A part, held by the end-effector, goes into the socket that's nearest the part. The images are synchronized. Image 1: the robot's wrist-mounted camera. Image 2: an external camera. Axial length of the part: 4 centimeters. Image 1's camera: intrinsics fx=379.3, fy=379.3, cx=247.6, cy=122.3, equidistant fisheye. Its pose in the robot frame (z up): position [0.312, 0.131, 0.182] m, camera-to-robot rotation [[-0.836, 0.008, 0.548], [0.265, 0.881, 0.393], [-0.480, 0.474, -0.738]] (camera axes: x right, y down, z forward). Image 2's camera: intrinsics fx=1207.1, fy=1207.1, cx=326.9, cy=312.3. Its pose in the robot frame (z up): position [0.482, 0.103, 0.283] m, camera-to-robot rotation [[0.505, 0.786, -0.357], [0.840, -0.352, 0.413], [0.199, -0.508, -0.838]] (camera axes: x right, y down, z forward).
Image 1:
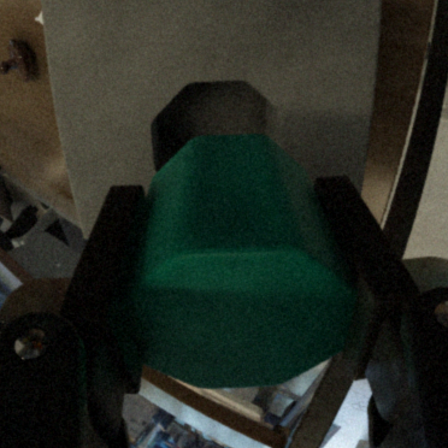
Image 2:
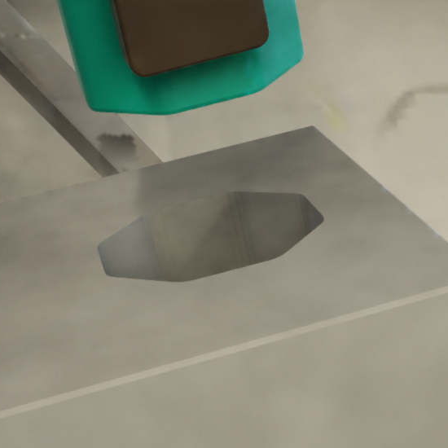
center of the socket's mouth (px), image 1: (217, 143)
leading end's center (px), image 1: (230, 203)
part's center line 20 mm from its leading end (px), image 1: (234, 257)
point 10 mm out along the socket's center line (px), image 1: (221, 158)
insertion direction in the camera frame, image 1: [-0.16, -0.36, 0.92]
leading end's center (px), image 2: (191, 72)
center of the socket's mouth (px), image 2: (209, 232)
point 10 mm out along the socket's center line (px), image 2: (197, 180)
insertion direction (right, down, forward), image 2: [0.17, 0.89, 0.42]
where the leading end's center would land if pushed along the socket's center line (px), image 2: (225, 228)
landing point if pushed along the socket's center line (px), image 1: (219, 153)

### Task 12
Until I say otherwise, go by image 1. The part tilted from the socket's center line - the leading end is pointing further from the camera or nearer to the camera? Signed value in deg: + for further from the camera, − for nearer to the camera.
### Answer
+2

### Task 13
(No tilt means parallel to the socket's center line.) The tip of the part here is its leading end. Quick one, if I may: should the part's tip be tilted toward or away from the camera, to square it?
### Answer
Toward

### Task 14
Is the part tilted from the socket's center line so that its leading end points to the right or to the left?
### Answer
right

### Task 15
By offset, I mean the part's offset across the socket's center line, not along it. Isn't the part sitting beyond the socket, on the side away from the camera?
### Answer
Yes
